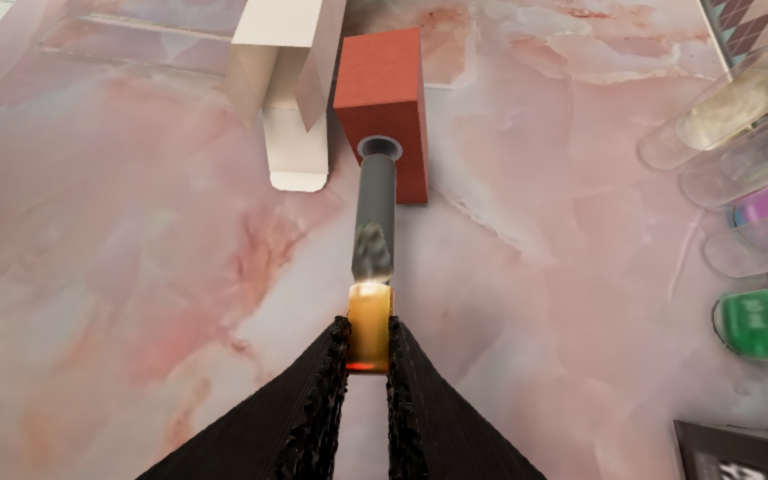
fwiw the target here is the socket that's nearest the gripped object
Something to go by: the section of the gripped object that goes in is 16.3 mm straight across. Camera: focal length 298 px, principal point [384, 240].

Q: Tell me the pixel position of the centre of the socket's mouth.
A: [379, 150]
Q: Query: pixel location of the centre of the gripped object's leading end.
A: [378, 165]
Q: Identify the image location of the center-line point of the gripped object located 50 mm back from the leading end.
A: [372, 267]
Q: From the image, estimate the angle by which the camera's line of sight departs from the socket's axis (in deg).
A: 52.8°
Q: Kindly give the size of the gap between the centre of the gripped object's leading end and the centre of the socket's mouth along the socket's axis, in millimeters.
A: 11.1 mm
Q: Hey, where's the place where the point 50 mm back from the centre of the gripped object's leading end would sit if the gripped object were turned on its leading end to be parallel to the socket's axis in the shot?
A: [369, 271]
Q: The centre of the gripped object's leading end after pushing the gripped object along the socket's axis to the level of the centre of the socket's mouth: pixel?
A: [380, 145]
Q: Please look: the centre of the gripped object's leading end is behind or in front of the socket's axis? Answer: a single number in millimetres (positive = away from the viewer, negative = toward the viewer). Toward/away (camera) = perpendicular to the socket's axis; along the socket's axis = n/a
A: -3.6
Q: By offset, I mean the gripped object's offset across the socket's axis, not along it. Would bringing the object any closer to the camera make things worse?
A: Yes
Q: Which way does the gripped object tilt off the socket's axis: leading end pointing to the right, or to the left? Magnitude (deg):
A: left, 1.0°
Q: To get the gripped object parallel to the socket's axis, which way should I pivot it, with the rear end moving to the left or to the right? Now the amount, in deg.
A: left, 1.0°
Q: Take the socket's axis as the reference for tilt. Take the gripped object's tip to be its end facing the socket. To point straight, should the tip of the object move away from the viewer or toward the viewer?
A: toward
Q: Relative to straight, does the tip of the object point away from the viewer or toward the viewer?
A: away
